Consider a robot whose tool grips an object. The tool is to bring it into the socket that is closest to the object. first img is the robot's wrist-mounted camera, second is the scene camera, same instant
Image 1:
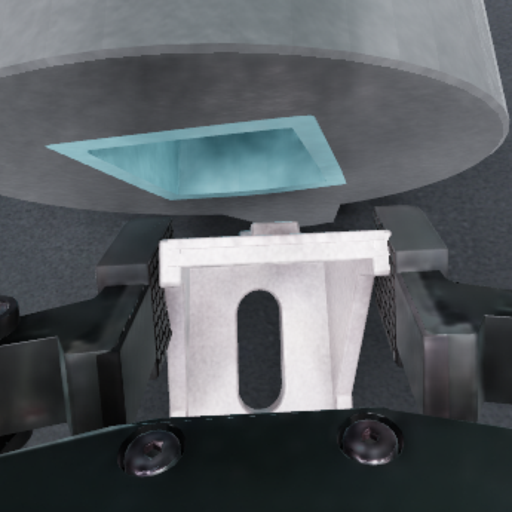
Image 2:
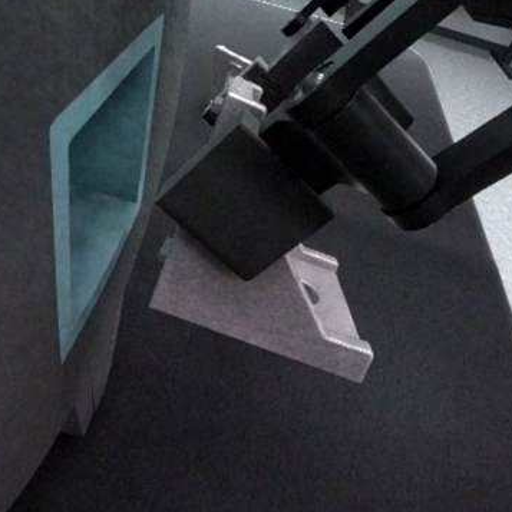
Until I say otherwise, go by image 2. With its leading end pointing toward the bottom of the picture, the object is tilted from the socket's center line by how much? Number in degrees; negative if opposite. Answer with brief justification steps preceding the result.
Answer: Leading end at (186, 179)
30 mm back along its center line: (327, 230)
If it were straight, that would be at (333, 218)
The difference has a component of 13.6 px toward the bottom of the picture
At about 5.05 px/mm, that's 13.6 / 5.05 = 2.7 mm
Its tail end leans asin(2.7 / 30) = 5° that way, so its leading end points toward the top of the picture
Answer: -5

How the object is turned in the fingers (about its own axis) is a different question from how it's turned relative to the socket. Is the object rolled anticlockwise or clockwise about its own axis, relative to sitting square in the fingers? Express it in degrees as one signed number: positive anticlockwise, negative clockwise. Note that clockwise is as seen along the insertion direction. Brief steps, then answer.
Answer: Across its leading end, its midline runs from (160, 252) to (215, 97)
Square in the fingers, that would run from (162, 246) to (213, 99)
So it's rolled about 9° clockwise
Answer: -9

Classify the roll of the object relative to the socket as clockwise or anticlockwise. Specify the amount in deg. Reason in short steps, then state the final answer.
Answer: Across its leading end, its midline runs from (160, 252) to (215, 97)
Matched to the socket, that would run from (167, 236) to (210, 106)
So it's rolled about 20° clockwise
Answer: Clockwise, 20°

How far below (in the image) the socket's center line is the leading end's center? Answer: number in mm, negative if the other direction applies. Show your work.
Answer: Leading end at (186, 179), socket at (114, 186)
Gap along the axis ≈ 11.6 mm
Pushed straight in, it lands at (128, 164)
Its miss has a component of 25.8 px toward the top of the picture
Scale that way ≈ 5.32 px/mm
Offset = 25.8 / 5.32 = 4.8 mm
Answer: -4.8

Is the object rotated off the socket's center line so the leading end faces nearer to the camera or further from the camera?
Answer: Nearer

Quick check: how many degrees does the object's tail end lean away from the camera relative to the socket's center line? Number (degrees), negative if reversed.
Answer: 3

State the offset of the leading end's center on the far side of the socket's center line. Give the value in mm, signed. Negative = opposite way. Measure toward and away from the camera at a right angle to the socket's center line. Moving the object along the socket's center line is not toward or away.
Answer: 5.9

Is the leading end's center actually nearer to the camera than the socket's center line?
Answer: No
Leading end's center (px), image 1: (264, 226)
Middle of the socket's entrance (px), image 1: (224, 169)
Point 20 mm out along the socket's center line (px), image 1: (225, 277)
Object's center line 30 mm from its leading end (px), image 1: (270, 409)
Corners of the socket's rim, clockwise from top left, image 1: (82, 150), (291, 126), (329, 183), (180, 197)
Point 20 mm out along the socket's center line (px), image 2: (221, 215)
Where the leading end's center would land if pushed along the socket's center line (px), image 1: (262, 165)

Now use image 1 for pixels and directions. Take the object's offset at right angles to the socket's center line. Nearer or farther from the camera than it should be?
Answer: nearer

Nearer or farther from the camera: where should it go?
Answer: farther

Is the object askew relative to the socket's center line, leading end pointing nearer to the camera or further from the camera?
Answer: Nearer

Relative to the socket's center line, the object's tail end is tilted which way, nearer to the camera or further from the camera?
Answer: Further
